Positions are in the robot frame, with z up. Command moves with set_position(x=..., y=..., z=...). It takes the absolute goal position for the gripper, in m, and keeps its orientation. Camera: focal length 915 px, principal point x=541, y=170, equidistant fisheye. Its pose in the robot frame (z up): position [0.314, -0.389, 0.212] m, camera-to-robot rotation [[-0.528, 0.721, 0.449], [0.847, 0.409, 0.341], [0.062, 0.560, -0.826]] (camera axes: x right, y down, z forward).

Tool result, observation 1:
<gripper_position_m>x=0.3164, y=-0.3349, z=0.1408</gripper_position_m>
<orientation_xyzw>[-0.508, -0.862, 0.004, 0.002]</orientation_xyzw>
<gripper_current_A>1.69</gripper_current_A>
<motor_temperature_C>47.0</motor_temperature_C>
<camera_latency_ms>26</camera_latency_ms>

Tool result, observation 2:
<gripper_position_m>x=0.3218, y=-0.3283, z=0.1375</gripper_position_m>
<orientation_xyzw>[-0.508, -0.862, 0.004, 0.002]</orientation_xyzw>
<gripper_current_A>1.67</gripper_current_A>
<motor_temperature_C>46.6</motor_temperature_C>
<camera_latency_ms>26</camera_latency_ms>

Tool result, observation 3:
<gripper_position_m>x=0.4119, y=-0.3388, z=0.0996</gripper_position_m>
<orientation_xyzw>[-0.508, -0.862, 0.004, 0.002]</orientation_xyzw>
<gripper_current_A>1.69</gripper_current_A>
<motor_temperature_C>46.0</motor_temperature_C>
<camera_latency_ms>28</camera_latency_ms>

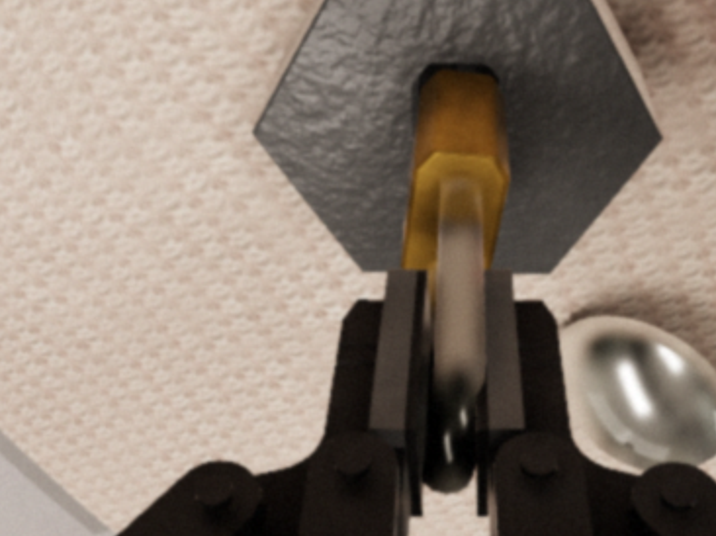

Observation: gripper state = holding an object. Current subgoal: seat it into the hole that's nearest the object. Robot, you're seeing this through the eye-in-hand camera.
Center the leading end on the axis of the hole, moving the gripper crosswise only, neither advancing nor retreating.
set_position(x=0.4131, y=-0.3377, z=0.0996)
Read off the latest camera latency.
28 ms
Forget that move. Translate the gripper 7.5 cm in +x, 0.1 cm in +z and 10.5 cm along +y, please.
set_position(x=0.4869, y=-0.2338, z=0.1006)
